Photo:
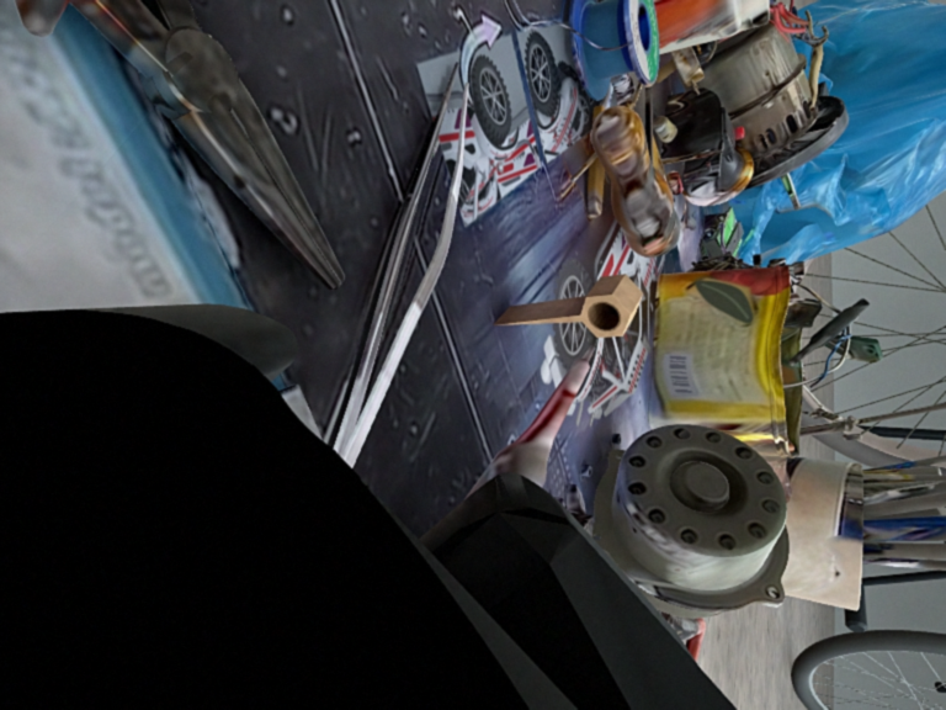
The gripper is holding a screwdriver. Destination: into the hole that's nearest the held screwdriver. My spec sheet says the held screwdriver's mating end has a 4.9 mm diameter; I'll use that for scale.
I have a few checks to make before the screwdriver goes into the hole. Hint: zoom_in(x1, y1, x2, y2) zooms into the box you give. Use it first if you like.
zoom_in(540, 280, 670, 410)
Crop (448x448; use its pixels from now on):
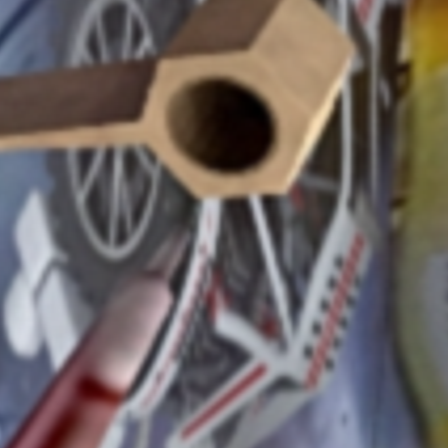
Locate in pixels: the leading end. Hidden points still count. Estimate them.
(183, 230)
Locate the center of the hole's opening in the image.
(222, 126)
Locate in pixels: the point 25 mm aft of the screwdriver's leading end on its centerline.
(93, 383)
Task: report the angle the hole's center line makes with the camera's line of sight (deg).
33°
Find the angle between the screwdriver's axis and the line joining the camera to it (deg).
36°
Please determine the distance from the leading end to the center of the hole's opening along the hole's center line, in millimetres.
21 mm
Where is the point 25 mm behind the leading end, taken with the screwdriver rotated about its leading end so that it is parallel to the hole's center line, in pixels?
(88, 382)
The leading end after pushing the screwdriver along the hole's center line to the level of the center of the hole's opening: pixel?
(250, 123)
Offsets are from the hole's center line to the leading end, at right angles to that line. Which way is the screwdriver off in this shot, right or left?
It's off to the right.
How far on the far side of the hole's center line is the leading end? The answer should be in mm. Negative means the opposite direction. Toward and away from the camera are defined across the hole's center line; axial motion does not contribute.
-2
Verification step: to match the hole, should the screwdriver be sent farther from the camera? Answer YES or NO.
YES
